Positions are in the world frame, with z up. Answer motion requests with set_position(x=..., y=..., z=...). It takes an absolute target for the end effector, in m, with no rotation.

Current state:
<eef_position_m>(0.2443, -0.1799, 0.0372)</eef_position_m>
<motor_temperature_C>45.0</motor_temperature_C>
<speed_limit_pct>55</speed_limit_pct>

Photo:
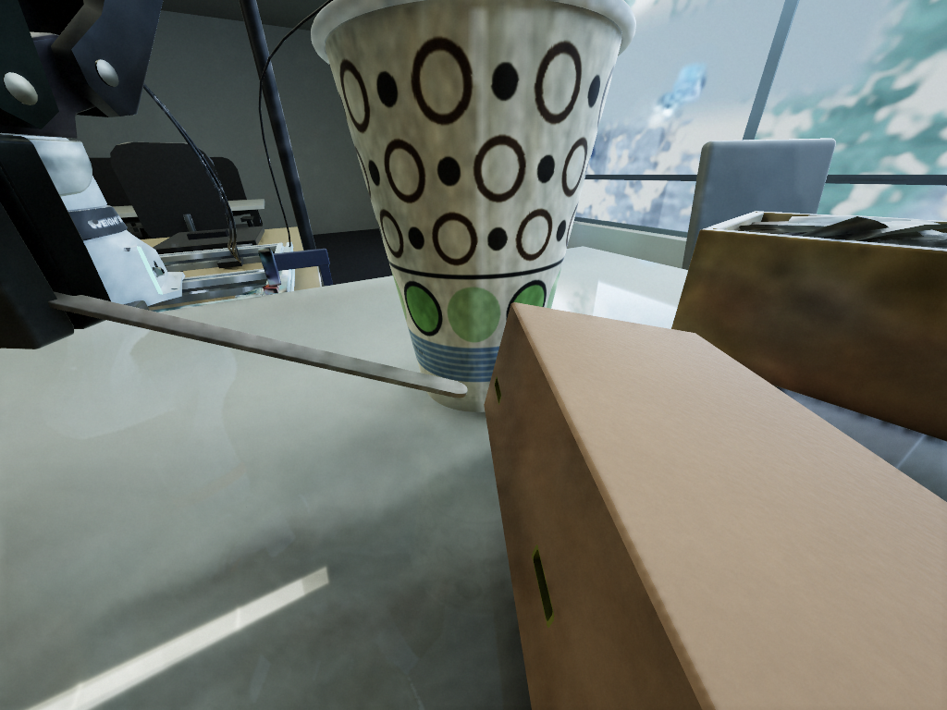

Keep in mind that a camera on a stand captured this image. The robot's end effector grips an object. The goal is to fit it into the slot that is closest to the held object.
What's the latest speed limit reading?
55%
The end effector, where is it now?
(0.2443, -0.1799, 0.0372)
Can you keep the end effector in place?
set_position(x=0.2443, y=-0.1799, z=0.0372)
